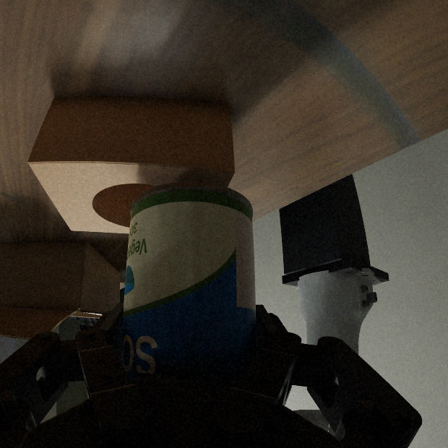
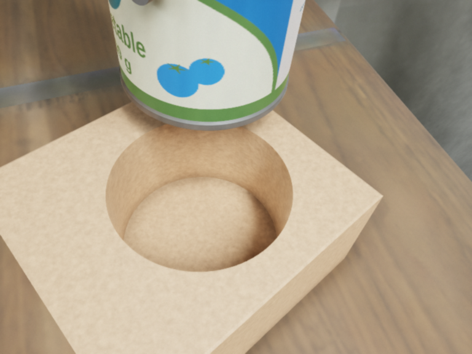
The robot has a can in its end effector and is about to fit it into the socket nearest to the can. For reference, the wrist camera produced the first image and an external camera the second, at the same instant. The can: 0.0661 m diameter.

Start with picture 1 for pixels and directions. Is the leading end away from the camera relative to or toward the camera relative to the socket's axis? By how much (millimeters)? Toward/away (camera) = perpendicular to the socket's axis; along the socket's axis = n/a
32.8 mm toward
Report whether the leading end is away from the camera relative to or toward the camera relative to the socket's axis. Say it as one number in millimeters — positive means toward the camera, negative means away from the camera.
32.8
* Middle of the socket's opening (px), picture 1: (141, 210)
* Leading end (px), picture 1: (191, 213)
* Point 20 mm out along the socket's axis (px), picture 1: (138, 237)
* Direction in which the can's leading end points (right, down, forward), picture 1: [0.02, -0.97, 0.24]
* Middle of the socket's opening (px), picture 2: (201, 185)
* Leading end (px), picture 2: (205, 70)
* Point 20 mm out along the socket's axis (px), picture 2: (200, 148)
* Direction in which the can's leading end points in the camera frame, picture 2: [-0.08, 0.60, 0.80]
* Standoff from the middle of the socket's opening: 16.1 mm
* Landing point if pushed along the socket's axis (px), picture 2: (205, 101)
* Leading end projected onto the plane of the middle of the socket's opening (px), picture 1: (192, 188)
